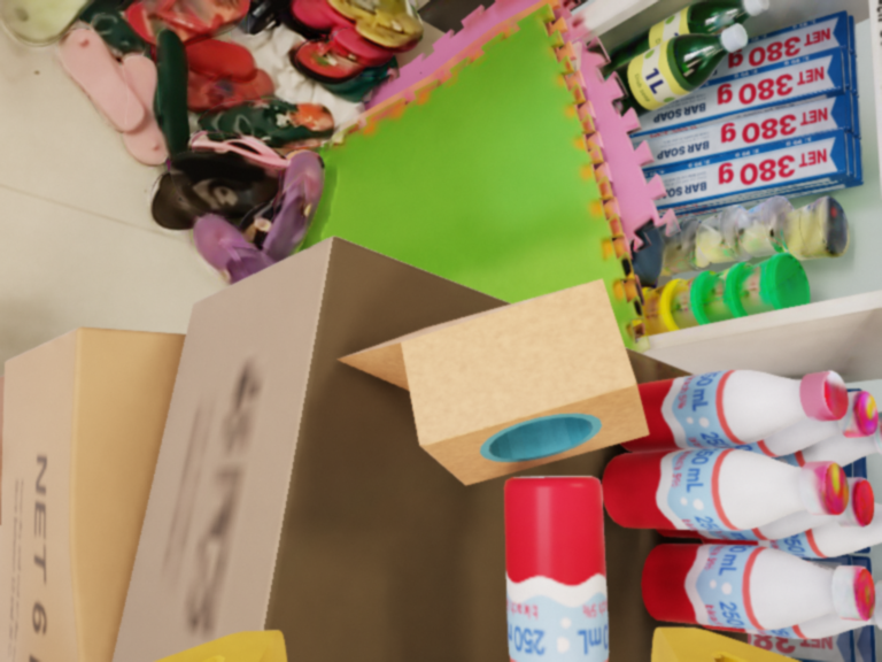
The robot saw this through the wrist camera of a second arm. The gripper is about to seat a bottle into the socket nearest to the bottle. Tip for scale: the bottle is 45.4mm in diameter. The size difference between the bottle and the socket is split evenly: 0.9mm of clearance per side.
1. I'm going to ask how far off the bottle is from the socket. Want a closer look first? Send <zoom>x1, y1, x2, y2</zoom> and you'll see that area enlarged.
<zoom>400, 332, 730, 662</zoom>
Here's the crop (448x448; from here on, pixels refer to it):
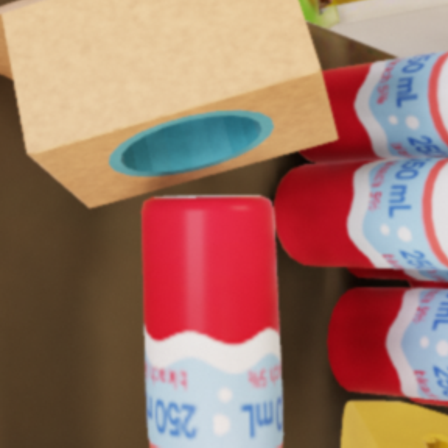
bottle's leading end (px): [206, 196]
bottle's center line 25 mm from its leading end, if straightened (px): [224, 266]
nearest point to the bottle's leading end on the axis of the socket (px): [198, 173]
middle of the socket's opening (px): [191, 145]
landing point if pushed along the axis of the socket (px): [199, 170]
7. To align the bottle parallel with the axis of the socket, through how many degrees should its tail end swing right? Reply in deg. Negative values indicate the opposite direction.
+13
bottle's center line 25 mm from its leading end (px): [209, 270]
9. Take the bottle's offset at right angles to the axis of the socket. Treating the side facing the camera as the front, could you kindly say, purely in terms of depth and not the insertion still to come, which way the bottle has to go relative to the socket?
Toward the front
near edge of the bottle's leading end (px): [202, 197]
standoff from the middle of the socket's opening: 10 mm
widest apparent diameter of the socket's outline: 144 px
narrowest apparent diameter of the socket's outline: 47 px
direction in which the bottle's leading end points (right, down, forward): [-0.01, -0.99, 0.16]
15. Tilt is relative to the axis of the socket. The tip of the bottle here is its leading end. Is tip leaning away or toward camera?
toward
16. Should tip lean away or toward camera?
away
